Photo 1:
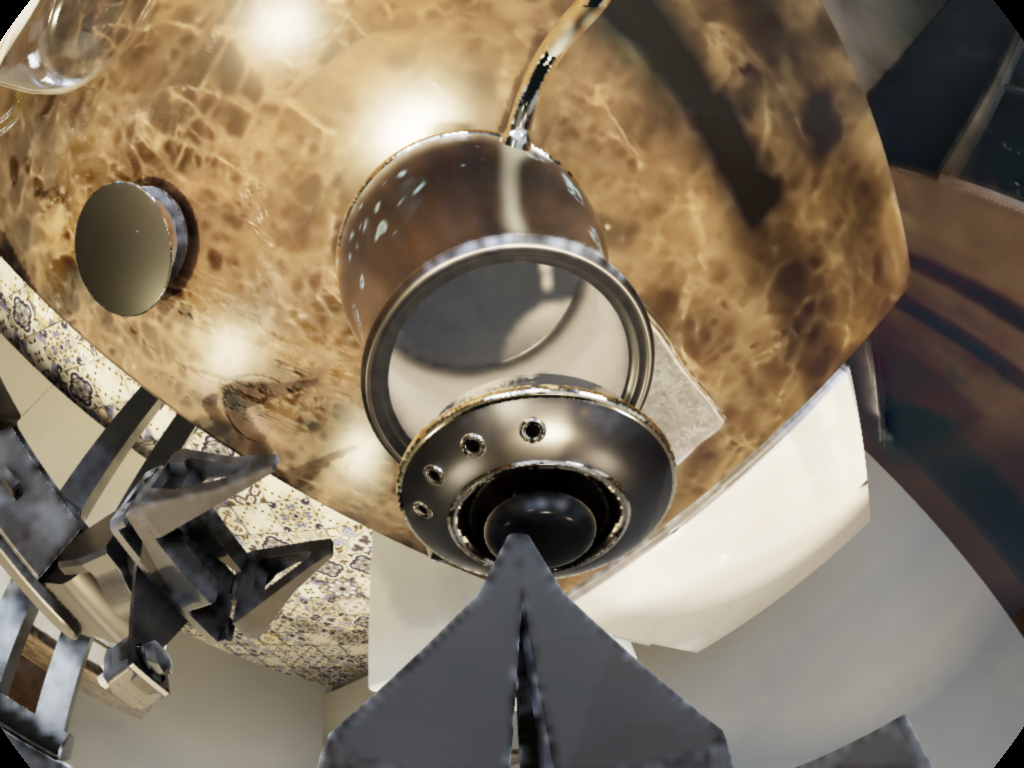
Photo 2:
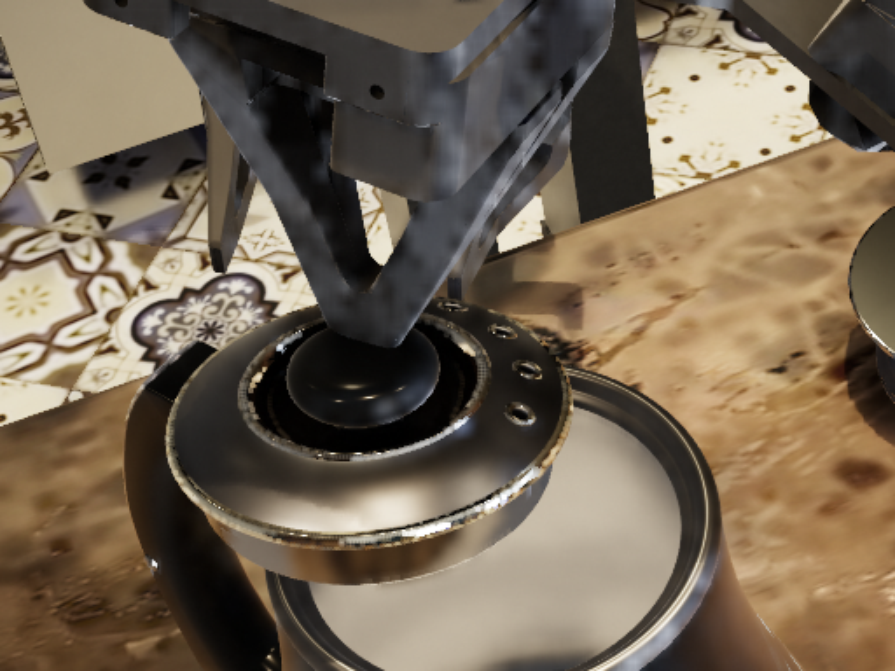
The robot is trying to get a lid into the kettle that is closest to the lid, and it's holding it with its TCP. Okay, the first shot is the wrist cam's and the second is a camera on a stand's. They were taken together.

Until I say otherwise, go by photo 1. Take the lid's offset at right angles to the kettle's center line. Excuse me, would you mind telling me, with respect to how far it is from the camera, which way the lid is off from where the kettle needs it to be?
Too far from the camera
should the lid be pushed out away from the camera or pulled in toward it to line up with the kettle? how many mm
pulled in toward the camera, 21 mm
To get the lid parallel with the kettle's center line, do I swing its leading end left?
yes
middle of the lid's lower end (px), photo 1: (535, 470)
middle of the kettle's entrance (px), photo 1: (516, 391)
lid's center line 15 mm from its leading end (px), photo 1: (538, 507)
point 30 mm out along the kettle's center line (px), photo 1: (540, 458)
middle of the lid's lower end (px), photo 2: (376, 469)
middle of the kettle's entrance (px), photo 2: (488, 520)
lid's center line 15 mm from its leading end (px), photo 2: (368, 409)
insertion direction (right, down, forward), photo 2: [0.14, 0.71, 0.69]
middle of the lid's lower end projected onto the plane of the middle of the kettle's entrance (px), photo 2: (386, 509)
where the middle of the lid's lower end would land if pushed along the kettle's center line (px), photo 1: (527, 445)
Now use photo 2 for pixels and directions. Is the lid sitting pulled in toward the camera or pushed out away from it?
Pushed out away from the camera, 9 mm.
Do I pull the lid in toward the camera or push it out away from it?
Pull it in toward the camera, 9 mm.
